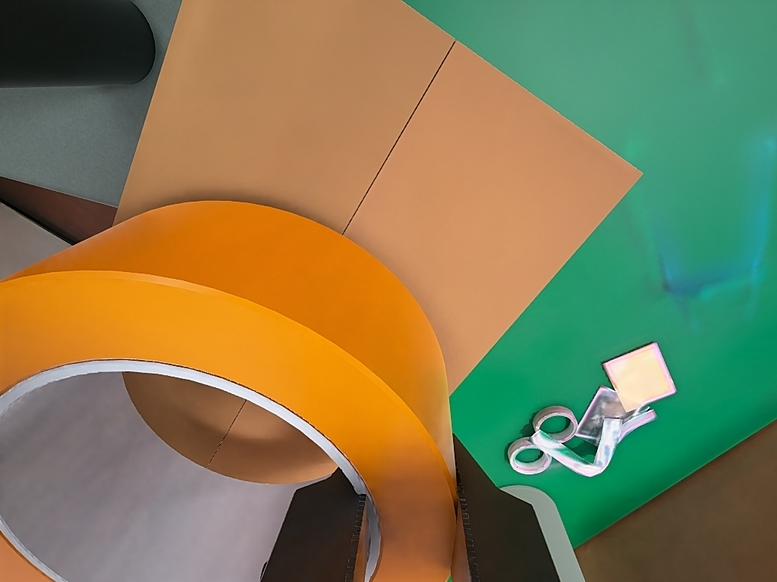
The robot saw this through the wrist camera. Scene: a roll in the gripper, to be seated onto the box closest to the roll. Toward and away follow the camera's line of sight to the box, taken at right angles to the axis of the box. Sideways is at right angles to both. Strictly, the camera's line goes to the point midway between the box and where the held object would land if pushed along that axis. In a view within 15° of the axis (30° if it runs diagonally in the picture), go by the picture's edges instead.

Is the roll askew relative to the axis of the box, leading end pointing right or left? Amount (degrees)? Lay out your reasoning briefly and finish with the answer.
Leading end at (253, 390)
30 mm back along its center line: (207, 476)
If it were straight, that would be at (208, 477)
The difference has a component of 1.5 px left
At about 4.53 px/mm, that's 1.5 / 4.53 = 0.3 mm
Its rear end leans asin(0.3 / 30) = 1° that way, so its leading end points right
Answer: right, 1 degree

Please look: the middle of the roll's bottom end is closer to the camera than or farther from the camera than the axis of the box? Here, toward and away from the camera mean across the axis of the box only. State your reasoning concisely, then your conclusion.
Leading end at (253, 390), box at (269, 359)
Gap along the axis ≈ 24.4 mm
Pushed straight on, it lands at (277, 343)
Its miss has a component of 17.1 px closer to the camera
Scale that way ≈ 2.35 px/mm
Offset = 17.1 / 2.35 = 7.3 mm
Answer: closer

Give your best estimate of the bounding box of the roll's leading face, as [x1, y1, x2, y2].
[59, 199, 447, 519]

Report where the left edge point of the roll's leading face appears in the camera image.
(60, 304)

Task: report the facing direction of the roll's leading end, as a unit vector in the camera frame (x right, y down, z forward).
[0.06, -0.44, 0.90]

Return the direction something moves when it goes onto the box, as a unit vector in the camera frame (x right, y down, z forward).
[0.05, -0.44, 0.89]
